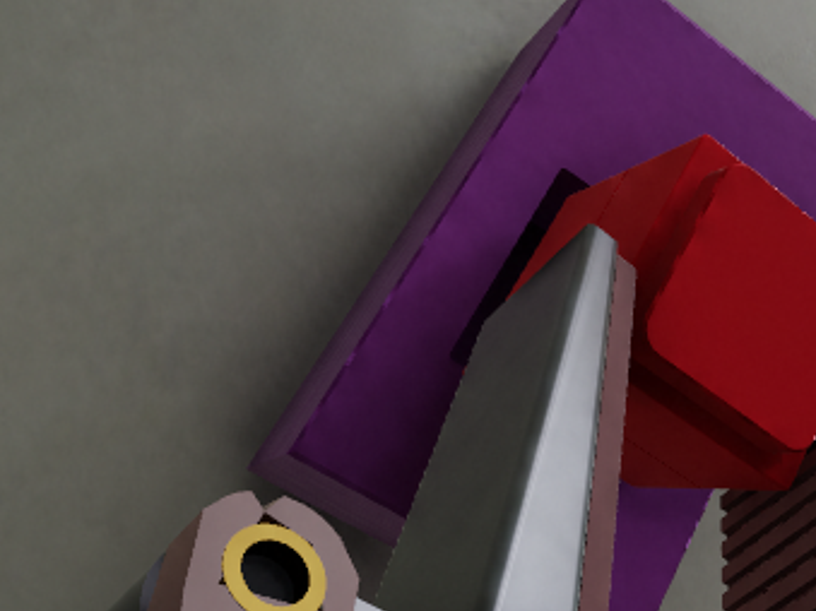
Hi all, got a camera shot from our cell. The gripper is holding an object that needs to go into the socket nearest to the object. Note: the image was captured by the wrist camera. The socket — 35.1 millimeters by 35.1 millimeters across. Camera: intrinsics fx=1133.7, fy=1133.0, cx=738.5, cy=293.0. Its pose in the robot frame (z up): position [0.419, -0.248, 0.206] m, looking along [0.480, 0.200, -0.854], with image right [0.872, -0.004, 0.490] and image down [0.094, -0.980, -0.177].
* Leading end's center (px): (602, 341)
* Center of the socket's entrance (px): (603, 320)
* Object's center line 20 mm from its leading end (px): (670, 327)
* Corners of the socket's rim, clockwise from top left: (562, 166), (737, 288), (644, 477), (447, 357)
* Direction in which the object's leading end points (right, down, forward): [-0.56, 0.13, 0.82]
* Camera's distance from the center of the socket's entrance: 17.6 cm
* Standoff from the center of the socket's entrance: 5 mm
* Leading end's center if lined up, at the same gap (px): (615, 315)
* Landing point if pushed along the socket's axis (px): (590, 346)
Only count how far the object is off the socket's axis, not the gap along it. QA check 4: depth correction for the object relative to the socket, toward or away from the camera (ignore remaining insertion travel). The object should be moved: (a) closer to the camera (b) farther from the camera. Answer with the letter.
b
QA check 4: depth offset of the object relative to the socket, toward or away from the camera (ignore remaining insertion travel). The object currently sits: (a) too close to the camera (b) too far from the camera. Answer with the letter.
a
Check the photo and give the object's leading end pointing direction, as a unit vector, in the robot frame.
[-0.08, 0.04, -1.00]
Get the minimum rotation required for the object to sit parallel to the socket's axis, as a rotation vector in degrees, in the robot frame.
[-2, -5, 0]
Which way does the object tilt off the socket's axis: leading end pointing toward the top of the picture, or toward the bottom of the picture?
Up
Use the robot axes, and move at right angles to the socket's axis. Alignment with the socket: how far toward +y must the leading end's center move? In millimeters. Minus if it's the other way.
+4
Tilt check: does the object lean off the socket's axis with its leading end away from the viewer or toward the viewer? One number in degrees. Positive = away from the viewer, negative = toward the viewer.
-3
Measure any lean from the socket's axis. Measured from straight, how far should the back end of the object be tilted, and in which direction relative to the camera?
3°, toward the camera
